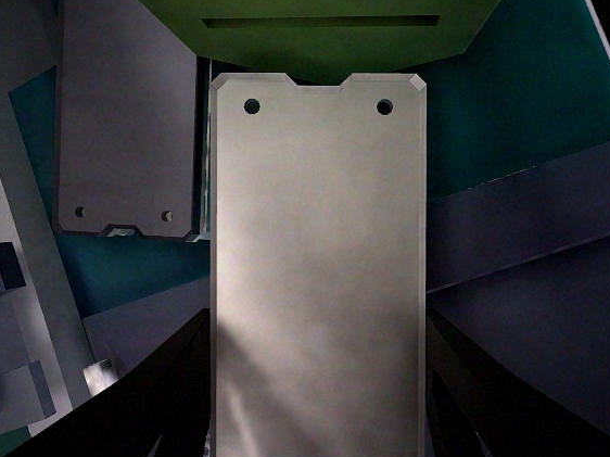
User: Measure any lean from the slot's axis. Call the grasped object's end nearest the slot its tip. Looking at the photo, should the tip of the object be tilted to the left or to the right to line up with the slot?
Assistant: To the right.
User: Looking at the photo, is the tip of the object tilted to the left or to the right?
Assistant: To the left.
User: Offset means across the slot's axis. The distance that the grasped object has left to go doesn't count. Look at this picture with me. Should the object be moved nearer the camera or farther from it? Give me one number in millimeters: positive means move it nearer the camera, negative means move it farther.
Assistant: +8 mm
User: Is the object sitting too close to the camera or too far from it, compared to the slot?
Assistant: Too far
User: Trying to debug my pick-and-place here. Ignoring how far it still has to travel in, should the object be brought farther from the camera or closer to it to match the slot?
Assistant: Closer
